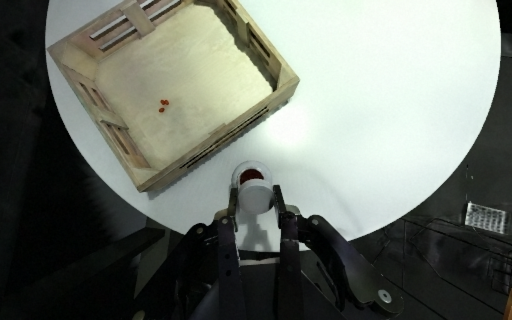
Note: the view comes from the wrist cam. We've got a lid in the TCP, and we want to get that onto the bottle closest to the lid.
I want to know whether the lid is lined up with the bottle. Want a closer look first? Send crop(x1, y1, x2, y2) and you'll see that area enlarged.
crop(210, 170, 310, 270)
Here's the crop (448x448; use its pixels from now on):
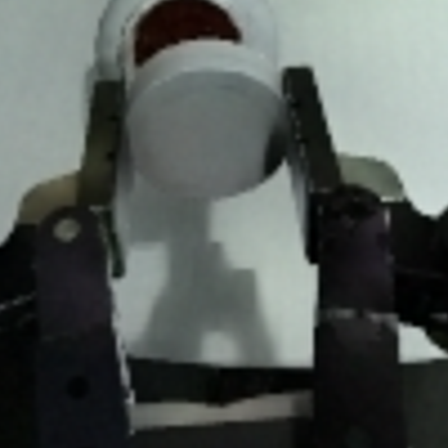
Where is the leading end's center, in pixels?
(207, 106)
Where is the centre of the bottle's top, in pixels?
(185, 53)
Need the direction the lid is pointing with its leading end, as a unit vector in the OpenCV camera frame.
[-0.03, -0.45, 0.89]
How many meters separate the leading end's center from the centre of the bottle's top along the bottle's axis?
Can't tell exactly when looking along the axis: roughly 0.001 to 0.020 m. A side view would help.
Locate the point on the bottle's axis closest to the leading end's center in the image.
(183, 55)
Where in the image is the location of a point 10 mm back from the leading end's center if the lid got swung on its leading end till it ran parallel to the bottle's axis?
(207, 112)
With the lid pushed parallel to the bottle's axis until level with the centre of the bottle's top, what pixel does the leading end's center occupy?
(207, 100)
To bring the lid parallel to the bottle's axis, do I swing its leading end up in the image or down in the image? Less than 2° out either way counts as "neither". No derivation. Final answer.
down
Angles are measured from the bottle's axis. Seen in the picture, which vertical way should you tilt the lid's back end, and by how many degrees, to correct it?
Up, 32°
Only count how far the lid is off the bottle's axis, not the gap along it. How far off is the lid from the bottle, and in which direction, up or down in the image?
12 mm down
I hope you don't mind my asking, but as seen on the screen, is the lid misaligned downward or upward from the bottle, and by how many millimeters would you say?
Downward, 12 mm
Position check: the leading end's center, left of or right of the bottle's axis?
right
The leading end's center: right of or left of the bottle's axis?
right
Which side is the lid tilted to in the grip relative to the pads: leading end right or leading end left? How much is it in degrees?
0°
